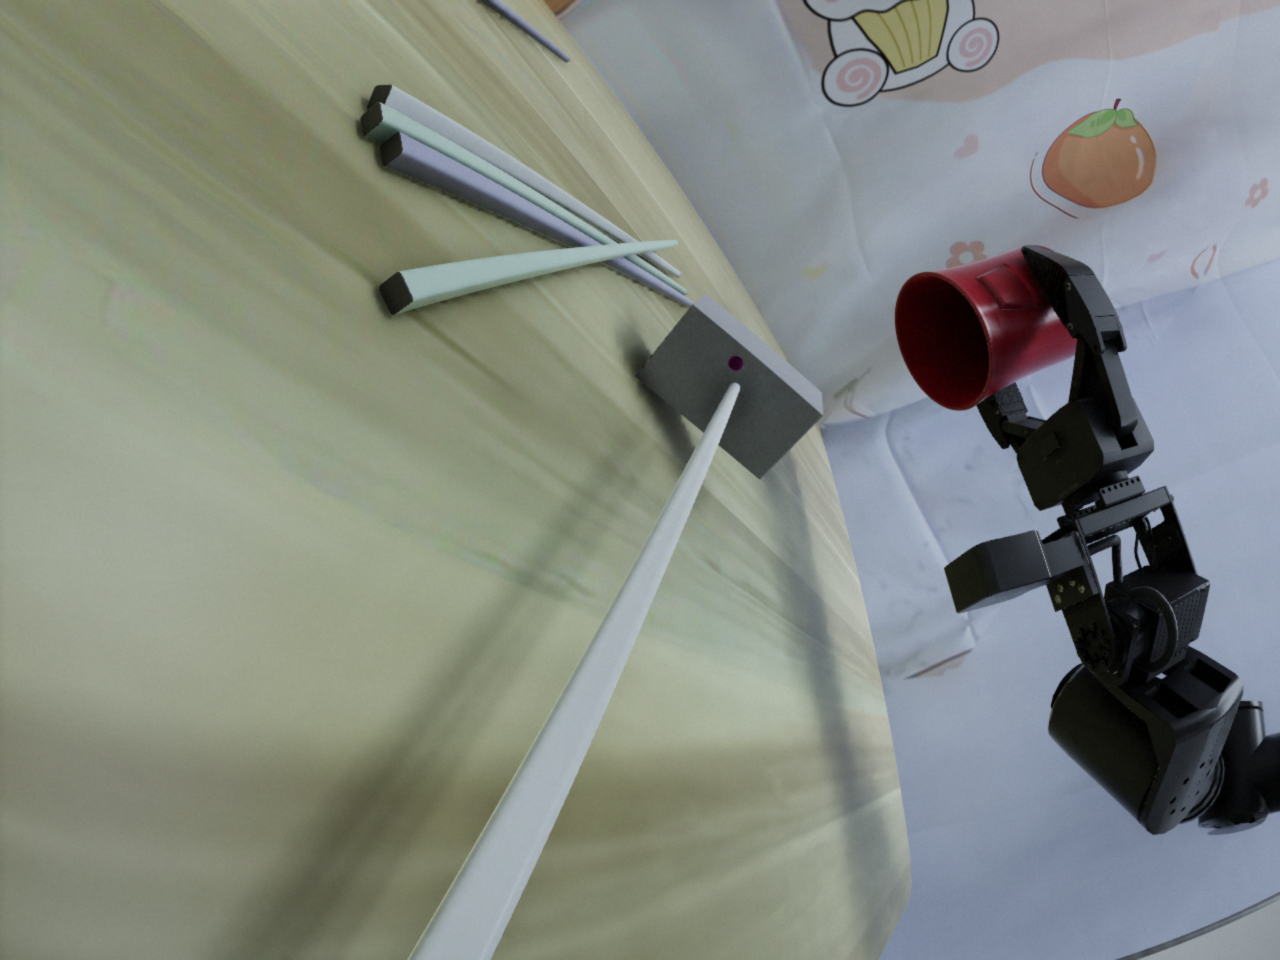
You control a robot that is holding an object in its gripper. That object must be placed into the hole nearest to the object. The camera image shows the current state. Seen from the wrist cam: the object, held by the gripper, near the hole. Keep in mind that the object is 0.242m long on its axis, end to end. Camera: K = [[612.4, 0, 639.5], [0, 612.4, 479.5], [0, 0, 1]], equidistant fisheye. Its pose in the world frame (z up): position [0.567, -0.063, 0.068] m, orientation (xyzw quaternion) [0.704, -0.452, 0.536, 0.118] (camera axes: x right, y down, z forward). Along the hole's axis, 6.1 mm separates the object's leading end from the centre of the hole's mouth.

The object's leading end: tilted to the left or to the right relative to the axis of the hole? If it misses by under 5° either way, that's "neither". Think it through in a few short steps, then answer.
Leading end at (735, 387)
50 mm back along its center line: (713, 432)
If it were straight, that would be at (716, 433)
The difference has a component of 3.2 px to the left
At about 3.38 px/mm, that's 3.2 / 3.38 = 0.9 mm
Its back end leans asin(0.9 / 50) = 1° that way, so its leading end points to the right
Final answer: neither
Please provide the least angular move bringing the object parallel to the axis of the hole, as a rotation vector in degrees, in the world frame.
[0, 1, 1]
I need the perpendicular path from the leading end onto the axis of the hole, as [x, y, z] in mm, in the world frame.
[3.3, 6.3, 2.7]
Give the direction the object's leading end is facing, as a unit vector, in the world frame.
[0.88, -0.47, 0.01]
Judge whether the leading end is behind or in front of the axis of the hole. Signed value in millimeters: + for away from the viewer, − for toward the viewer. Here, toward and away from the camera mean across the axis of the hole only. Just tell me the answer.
6.9
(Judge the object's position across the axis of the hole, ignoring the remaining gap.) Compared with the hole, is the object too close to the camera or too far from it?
Too far
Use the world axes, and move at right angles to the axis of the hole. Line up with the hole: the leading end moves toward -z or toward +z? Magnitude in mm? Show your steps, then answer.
Move to the right ≈ -3.2 mm, along [-0.33, -0.64, 0.69]
Move away from the viewer ≈ -6.9 mm, along [-0.32, -0.62, -0.72]
z: -3.2 × 0.69 + -6.9 × -0.72 = 2.8 mm
Final answer: +z, 2.8 mm
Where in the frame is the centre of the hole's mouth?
(735, 363)
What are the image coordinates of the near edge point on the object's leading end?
(737, 382)
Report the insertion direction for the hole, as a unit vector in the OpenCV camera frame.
[0.25, -0.41, 0.87]
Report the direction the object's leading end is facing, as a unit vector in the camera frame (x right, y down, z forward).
[0.27, -0.41, 0.87]
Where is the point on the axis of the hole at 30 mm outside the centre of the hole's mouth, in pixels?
(726, 384)
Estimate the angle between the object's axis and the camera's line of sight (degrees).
17°
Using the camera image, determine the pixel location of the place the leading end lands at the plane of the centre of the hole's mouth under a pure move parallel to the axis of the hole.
(736, 382)
